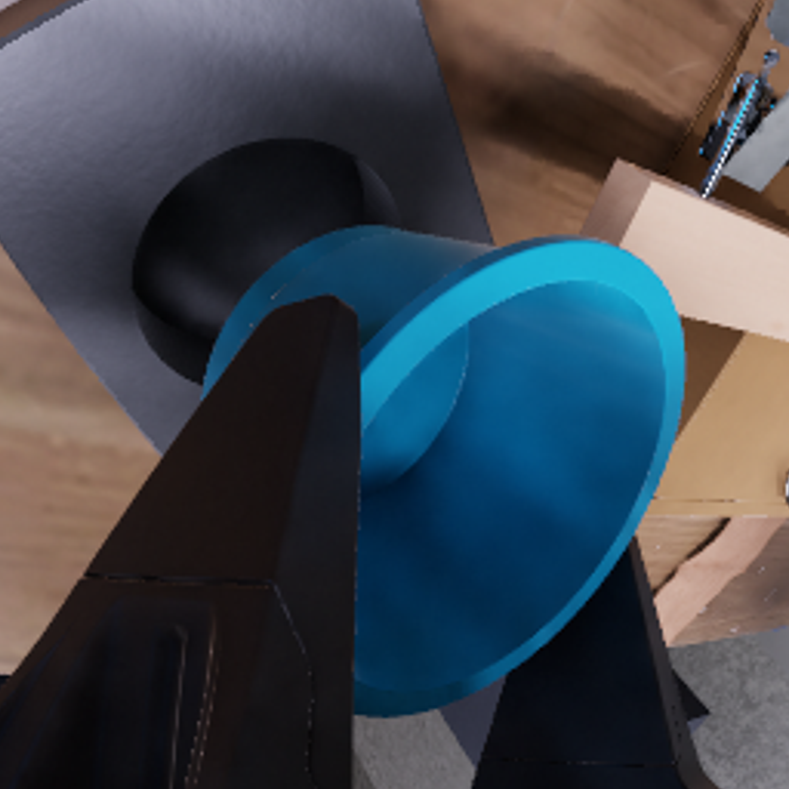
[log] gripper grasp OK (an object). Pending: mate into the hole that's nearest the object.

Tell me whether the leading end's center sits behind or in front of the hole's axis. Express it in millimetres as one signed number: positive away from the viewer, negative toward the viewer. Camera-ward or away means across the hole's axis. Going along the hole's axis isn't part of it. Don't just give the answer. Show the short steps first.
Leading end at (346, 379), hole at (272, 274)
Gap along the axis ≈ 49.4 mm
Pushed straight in, it lands at (265, 250)
Its miss has a component of 24.2 px toward the viewer
Scale that way ≈ 3.84 px/mm
Offset = 24.2 / 3.84 = 6.3 mm
Final answer: -6.3
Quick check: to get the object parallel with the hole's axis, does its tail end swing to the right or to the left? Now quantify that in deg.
13 degrees left
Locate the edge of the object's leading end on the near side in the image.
(273, 263)
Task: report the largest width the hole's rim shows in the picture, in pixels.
285
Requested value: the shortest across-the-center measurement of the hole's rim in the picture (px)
239
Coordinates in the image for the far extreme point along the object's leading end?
(404, 468)
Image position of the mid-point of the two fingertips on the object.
(476, 420)
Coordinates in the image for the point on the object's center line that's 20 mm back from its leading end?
(416, 432)
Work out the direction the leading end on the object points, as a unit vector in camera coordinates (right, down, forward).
[-0.68, -0.36, 0.64]
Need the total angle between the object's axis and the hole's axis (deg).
13
